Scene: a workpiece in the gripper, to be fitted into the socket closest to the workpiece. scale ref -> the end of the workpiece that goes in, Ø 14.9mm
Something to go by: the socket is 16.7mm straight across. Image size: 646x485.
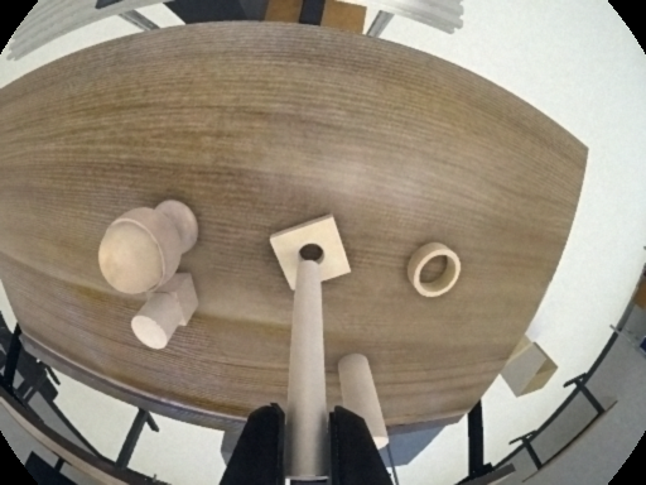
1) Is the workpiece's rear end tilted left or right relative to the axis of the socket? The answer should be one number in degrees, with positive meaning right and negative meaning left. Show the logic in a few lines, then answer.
Leading end at (308, 269)
50 mm back along its center line: (308, 331)
If it were straight, that would be at (309, 319)
The difference has a component of 1.2 px left
At about 2.15 px/mm, that's 1.2 / 2.15 = 0.6 mm
Its rear end leans asin(0.6 / 50) = 1° that way, so its leading end points right
Answer: -1
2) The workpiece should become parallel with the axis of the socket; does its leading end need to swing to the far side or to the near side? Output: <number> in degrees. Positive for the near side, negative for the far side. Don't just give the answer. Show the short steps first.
If it were straight, the workpiece would be seen about 27° from end-on
It's seen about 36° from end-on
Its rear end leans 36 - 27 = 9° to the far side, so its leading end points to the near side
Answer: -9
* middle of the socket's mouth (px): (311, 255)
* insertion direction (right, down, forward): [-0.06, -0.36, 0.93]
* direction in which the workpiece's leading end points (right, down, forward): [-0.05, -0.51, 0.86]
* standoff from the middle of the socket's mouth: 17.5 mm
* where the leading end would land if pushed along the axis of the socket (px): (308, 258)
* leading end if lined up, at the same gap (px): (311, 266)
